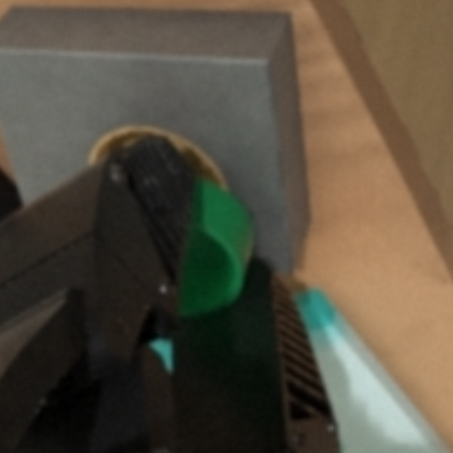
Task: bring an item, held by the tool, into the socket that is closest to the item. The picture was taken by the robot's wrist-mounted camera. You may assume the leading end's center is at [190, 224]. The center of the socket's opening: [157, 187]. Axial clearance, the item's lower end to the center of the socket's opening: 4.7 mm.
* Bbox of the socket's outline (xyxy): [94, 131, 223, 237]
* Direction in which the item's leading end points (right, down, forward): [0.28, -0.50, 0.82]
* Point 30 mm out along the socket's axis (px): [108, 276]
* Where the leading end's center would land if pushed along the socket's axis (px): [196, 210]
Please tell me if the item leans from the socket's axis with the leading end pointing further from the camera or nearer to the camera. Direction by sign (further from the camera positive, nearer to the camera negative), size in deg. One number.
5
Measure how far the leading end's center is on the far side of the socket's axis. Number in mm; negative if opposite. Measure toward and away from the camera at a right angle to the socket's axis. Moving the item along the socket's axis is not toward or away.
1.2
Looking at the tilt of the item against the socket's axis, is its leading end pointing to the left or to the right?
Left
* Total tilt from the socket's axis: 6°
